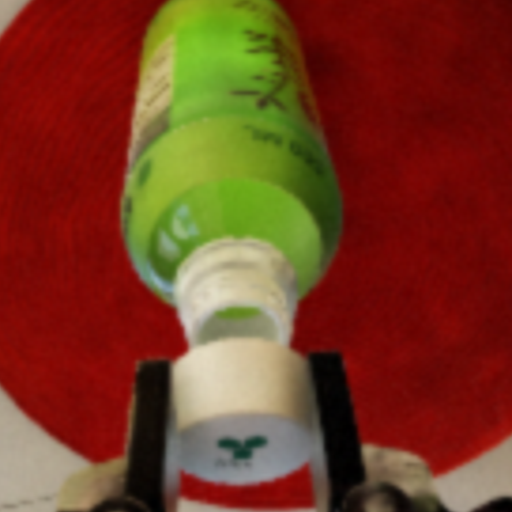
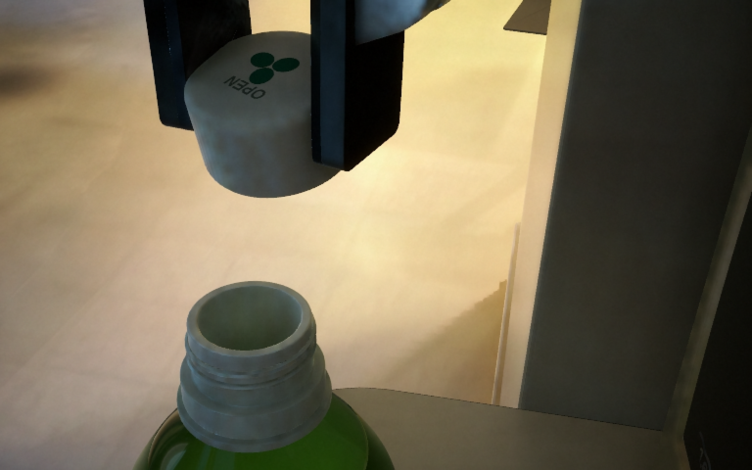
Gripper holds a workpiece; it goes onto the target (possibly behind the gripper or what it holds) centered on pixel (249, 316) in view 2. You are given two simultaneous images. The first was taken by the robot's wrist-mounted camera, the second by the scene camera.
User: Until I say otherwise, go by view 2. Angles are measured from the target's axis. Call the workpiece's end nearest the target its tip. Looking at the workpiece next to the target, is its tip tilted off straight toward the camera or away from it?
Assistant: Its tip is tilted off away from the camera.
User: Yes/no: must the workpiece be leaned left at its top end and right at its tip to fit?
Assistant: no
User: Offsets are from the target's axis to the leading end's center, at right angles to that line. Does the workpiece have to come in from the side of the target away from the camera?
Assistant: Yes
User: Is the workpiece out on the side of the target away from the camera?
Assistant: Yes
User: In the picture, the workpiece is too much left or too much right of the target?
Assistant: Too much right
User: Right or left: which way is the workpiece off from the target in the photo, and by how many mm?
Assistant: Right, 8.0 mm
